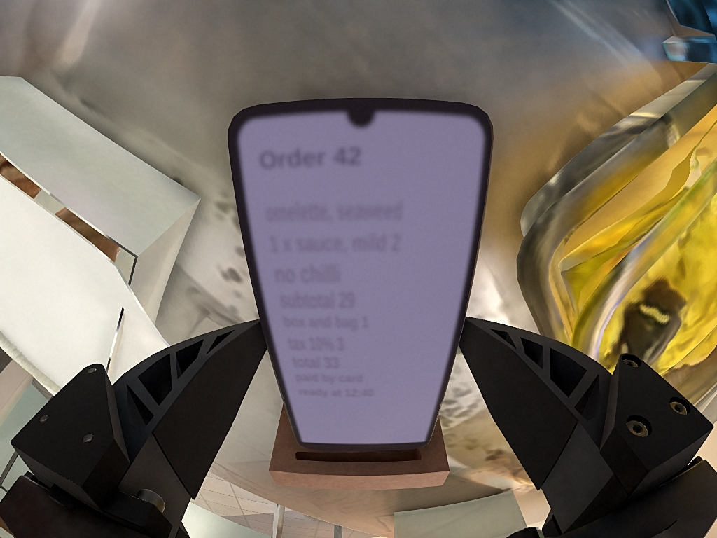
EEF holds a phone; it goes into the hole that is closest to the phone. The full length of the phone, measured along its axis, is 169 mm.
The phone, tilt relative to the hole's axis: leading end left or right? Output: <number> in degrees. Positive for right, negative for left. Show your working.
Leading end at (363, 447)
50 mm back along its center line: (362, 397)
If it were straight, that would be at (362, 394)
The difference has a component of 0.3 px left
At about 2.2 px/mm, that's 0.3 / 2.2 = 0.1 mm
Its tail end leans asin(0.1 / 50) = 0° that way
Answer: 0
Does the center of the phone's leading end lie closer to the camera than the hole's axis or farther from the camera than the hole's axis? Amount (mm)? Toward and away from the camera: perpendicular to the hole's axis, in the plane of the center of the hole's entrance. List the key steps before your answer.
Leading end at (363, 447), hole at (358, 456)
Gap along the axis ≈ 12.3 mm
Pushed straight in, it lands at (363, 456)
Its miss has a component of 0.7 px closer to the camera
Scale that way ≈ 1.39 px/mm
Offset = 0.7 / 1.39 = 0.5 mm
Answer: 0.5 mm closer
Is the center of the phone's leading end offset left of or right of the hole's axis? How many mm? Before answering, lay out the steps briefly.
Leading end at (363, 447), hole at (358, 456)
Gap along the axis ≈ 12.3 mm
Pushed straight in, it lands at (363, 456)
Its miss has a component of 5.0 px right
Scale that way ≈ 1.67 px/mm
Offset = 5.0 / 1.67 = 3.0 mm
Answer: 3.0 mm right
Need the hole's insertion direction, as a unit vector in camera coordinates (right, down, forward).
[0.01, 0.88, 0.47]
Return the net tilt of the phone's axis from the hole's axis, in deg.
2
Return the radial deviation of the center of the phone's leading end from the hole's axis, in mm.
3.0
